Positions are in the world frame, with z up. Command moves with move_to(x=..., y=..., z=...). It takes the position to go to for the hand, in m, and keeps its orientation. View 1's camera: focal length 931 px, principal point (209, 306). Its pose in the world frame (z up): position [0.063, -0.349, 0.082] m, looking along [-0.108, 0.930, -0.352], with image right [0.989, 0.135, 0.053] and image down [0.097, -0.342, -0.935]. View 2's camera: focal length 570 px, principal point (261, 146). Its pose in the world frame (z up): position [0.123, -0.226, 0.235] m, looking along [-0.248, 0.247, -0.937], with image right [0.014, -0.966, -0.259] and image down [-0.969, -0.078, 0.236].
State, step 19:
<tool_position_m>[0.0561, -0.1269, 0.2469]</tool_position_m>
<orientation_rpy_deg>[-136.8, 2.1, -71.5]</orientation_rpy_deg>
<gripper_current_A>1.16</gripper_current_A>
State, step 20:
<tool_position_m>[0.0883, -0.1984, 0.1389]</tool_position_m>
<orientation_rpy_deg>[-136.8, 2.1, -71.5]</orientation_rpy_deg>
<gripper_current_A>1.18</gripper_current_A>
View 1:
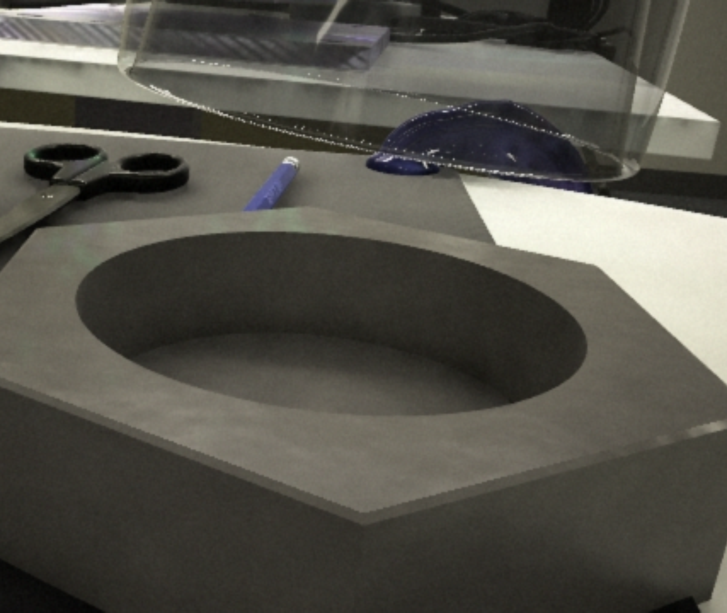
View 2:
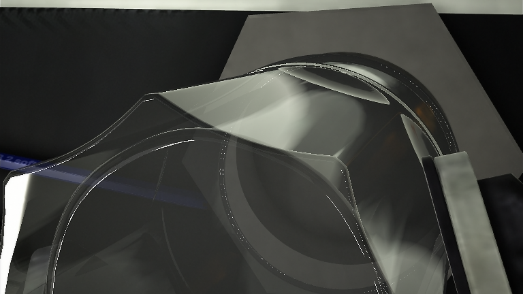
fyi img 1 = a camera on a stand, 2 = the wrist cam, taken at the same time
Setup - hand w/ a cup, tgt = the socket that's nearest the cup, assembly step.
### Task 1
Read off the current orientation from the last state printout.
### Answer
[-136.8, 2.1, -71.5]
